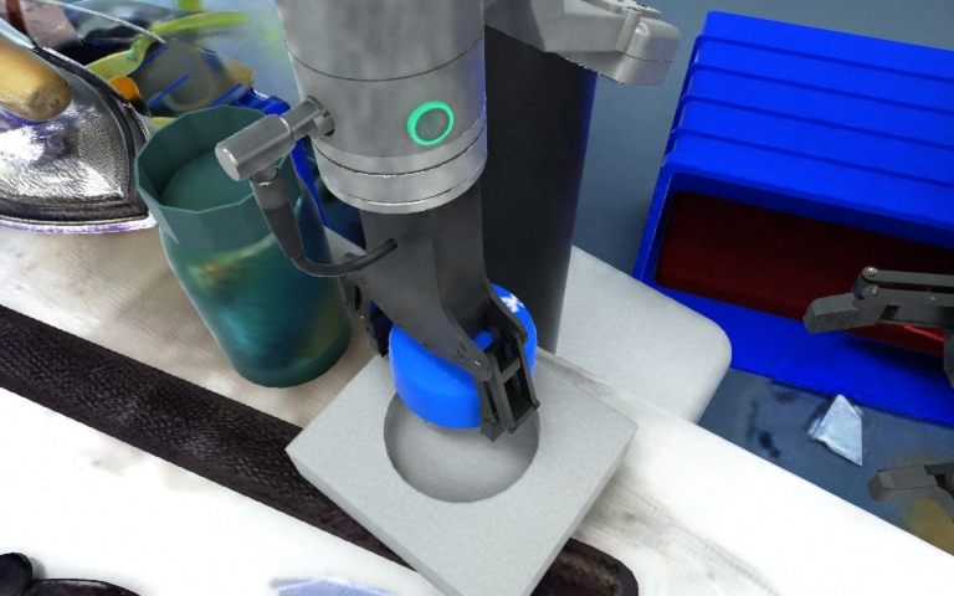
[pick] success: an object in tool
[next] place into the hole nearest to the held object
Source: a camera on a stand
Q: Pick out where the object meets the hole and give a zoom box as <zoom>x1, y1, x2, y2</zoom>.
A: <zoom>320, 196, 720, 596</zoom>
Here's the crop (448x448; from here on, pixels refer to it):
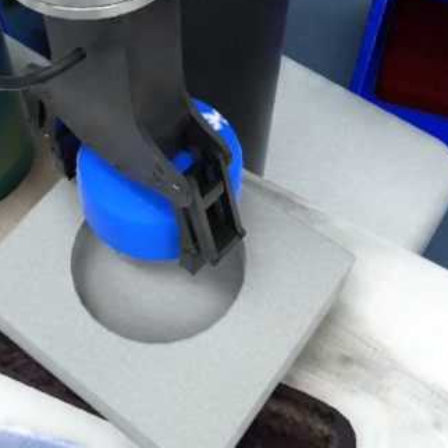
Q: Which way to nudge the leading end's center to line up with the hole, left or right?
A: left
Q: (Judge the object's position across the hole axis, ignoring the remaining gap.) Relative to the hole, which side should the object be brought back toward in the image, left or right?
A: Left
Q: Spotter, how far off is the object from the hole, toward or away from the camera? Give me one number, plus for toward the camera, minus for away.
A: -32 mm
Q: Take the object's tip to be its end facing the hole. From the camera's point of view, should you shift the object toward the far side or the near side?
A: The near side
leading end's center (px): (159, 189)
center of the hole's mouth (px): (158, 257)
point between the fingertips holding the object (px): (135, 211)
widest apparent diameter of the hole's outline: 175 px
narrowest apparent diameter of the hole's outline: 161 px
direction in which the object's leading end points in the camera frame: [0.02, 0.63, 0.78]
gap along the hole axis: 4 mm
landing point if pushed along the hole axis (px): (159, 193)
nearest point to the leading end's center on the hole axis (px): (158, 254)
